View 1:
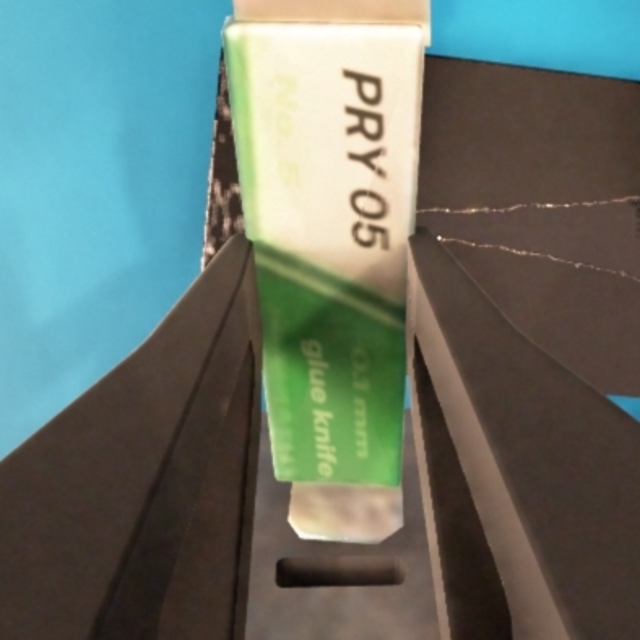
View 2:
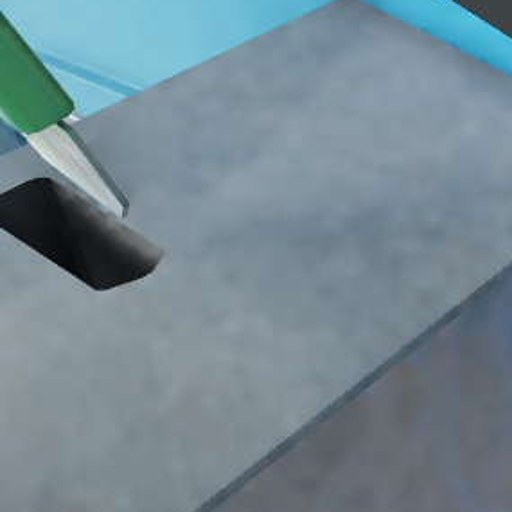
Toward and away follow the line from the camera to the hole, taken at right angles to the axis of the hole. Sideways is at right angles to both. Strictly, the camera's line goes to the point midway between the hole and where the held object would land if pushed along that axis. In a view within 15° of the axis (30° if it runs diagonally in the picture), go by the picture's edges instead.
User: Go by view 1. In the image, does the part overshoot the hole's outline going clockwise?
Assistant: Yes.
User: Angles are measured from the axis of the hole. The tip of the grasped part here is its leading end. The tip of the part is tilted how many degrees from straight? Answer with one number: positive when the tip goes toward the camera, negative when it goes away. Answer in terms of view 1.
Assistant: -9.4°
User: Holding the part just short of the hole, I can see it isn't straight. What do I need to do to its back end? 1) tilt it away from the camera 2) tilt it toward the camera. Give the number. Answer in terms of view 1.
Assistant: 1
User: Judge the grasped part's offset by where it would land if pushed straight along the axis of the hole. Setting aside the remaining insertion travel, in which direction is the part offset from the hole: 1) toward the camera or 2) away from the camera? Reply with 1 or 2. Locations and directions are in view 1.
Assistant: 2
